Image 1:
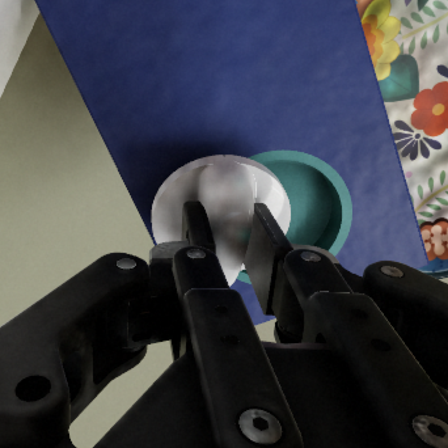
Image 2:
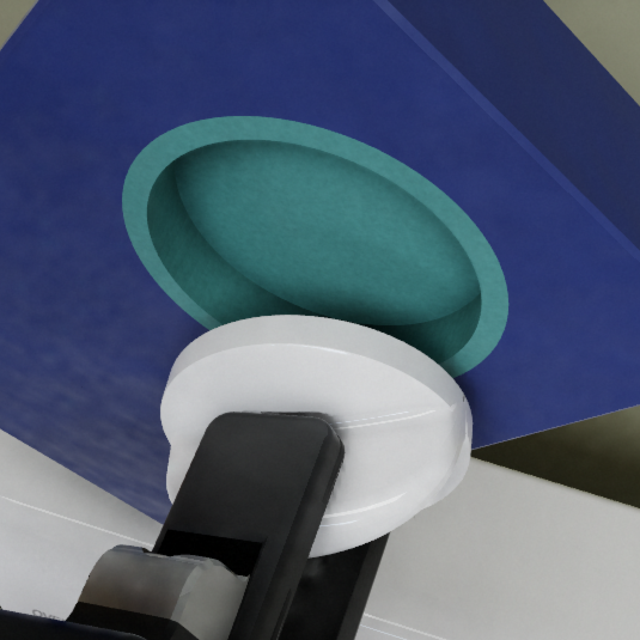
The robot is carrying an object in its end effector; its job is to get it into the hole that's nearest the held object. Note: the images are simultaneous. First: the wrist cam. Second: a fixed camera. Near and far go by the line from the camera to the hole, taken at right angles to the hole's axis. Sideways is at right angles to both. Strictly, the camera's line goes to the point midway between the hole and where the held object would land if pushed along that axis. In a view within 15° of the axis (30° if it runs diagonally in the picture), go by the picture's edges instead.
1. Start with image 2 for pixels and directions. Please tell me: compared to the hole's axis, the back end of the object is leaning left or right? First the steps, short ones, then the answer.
Leading end at (319, 416)
10 mm back along its center line: (309, 467)
If it were straight, that would be at (299, 467)
The difference has a component of 8.6 px right
At about 6.27 px/mm, that's 8.6 / 6.27 = 1.4 mm
Its back end leans asin(1.4 / 10) = 8° that way, so its leading end points left
=> right
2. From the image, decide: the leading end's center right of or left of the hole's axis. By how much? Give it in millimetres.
right, 9.5 mm
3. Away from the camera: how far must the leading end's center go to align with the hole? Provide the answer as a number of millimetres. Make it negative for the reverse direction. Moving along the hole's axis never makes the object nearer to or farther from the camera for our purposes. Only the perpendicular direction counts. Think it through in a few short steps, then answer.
Image 2: leading end at (319, 416), hole at (310, 272)
Image 1: leading end at (218, 214), hole at (275, 221)
Let g be the gap along the axis, d the offset away from image 2's camera, and s the offset to the right in image 2
s ≈ 9.5 mm
In image 2 it looks 21.1 mm out along the axis: 0.82 g + 0.58 d - 0.02 s = 21.1
In image 1 it looks -12.7 mm out along the axis: 0.5 g - 0.83 d + 0.27 s = -12.7
Solving: g = 9.1 mm, d = 23.9 mm
=> -23.9
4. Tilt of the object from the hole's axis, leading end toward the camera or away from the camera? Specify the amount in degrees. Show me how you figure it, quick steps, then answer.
Leading end at (319, 416)
10 mm back along its center line: (309, 467)
If it were straight, that would be at (299, 467)
The difference has a component of 3.2 px toward the camera
At about 2.68 px/mm, that's 3.2 / 2.68 = 1.2 mm
Its back end leans asin(1.2 / 10) = 7° that way, so its leading end points away from the camera
=> away, 7 degrees
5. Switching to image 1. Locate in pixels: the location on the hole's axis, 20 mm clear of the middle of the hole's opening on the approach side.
(291, 245)
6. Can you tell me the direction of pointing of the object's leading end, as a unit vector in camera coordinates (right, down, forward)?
[0.01, -0.50, 0.87]
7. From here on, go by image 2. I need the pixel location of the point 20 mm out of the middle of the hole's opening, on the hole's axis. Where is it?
(265, 381)
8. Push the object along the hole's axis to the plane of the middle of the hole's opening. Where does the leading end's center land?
(336, 371)
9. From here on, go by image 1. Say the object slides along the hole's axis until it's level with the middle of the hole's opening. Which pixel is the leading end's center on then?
(214, 204)
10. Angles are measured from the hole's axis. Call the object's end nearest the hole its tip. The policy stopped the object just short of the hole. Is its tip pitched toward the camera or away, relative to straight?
Its tip is pitched toward the camera.
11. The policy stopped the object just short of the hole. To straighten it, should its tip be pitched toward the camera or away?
Its tip should be pitched away from the camera.
